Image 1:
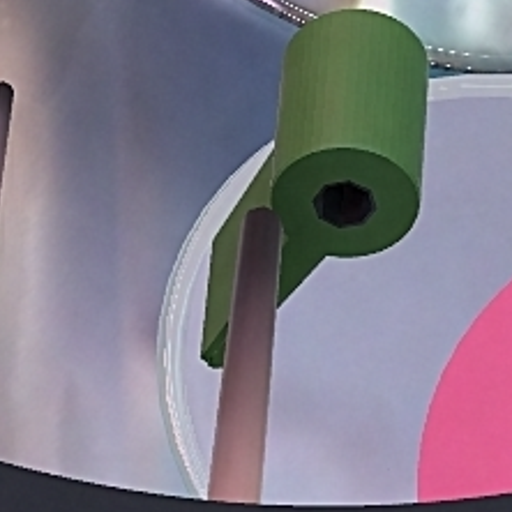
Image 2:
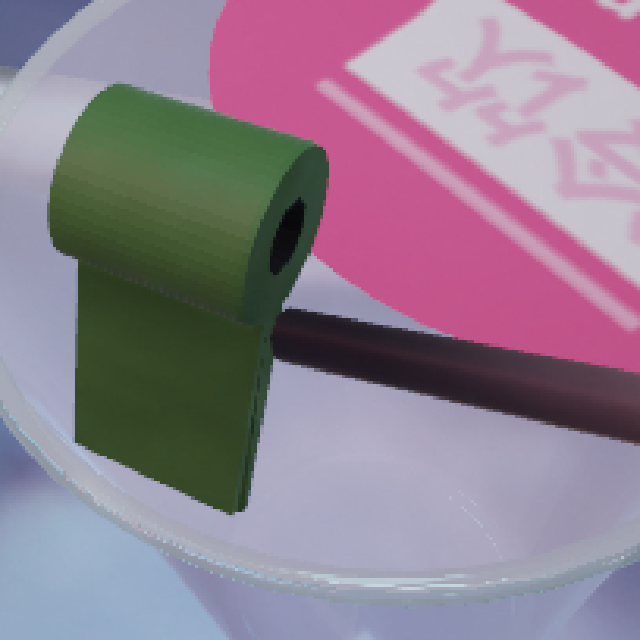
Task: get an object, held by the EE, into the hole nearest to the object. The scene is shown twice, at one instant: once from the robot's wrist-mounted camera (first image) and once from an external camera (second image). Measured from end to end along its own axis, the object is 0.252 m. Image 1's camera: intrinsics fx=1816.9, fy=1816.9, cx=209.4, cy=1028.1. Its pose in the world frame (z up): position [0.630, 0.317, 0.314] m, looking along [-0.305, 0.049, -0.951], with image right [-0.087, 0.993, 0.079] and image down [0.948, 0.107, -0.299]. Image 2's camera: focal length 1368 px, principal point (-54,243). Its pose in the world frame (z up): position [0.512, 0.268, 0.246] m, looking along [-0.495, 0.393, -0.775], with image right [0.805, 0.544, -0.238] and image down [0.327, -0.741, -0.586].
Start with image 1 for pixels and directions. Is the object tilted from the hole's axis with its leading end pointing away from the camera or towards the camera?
away

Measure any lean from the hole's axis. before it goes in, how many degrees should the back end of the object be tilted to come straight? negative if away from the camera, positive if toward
-19°
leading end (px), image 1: (261,225)
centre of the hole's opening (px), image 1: (344,204)
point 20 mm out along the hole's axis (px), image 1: (333,350)
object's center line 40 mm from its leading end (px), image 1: (240,440)
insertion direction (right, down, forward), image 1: [0.09, -0.95, 0.31]
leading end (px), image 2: (286,335)
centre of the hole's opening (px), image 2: (287,236)
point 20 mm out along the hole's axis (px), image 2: (517,317)
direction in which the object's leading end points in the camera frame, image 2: [-0.68, -0.13, 0.72]
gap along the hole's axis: 4.3 mm
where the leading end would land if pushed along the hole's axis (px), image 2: (239,317)
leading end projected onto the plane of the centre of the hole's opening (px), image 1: (264,195)

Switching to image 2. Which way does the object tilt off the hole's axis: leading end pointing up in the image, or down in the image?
down

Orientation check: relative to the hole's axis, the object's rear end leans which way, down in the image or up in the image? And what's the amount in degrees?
up, 9°
